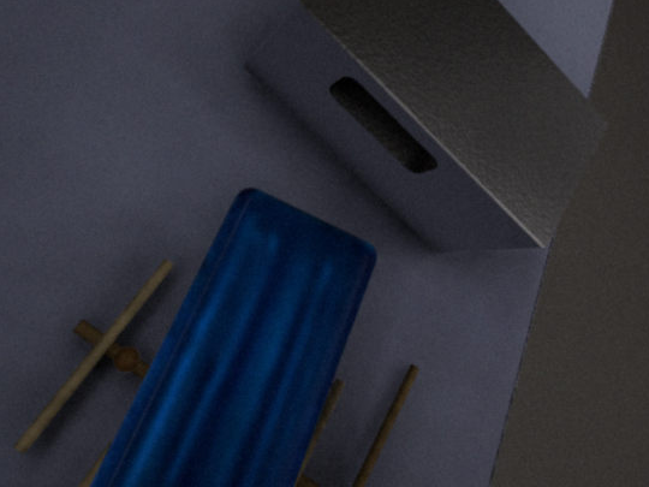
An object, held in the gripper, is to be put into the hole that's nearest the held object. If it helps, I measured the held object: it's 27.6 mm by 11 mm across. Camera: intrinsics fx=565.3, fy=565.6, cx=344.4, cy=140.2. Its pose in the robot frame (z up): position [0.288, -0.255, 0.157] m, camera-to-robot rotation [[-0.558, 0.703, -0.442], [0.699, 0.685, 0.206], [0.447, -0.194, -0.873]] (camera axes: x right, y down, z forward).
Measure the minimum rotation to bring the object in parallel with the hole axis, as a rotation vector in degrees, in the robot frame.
[0, 2, -14]
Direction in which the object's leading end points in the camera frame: [0.36, -0.84, 0.41]
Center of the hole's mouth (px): x=382, y=127
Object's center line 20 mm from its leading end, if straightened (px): x=239, y=310

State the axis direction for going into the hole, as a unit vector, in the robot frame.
[-1.00, 0.00, 0.00]

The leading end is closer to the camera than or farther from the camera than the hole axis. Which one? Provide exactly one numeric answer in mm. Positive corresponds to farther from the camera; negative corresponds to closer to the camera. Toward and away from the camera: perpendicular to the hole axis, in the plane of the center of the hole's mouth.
-8.8

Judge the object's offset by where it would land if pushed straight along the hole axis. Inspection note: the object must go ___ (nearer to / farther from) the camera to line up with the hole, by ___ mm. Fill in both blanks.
Farther from, 8.8 mm

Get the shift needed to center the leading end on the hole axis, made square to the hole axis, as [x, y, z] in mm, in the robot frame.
[0.0, 2.9, -8.3]
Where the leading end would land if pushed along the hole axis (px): x=393, y=109

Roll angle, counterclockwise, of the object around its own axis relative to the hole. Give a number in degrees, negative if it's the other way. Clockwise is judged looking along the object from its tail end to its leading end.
11
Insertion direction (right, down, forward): [0.56, -0.70, 0.44]
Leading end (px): x=309, y=218

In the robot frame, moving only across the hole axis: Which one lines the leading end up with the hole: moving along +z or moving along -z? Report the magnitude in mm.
8.3 mm -z

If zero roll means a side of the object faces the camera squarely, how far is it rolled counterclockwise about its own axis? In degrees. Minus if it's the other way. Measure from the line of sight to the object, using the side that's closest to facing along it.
-8

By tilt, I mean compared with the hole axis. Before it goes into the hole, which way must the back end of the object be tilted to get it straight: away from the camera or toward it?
The back end must be tilted 2° toward the camera.

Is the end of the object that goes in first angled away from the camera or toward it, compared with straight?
toward
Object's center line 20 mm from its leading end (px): x=263, y=325
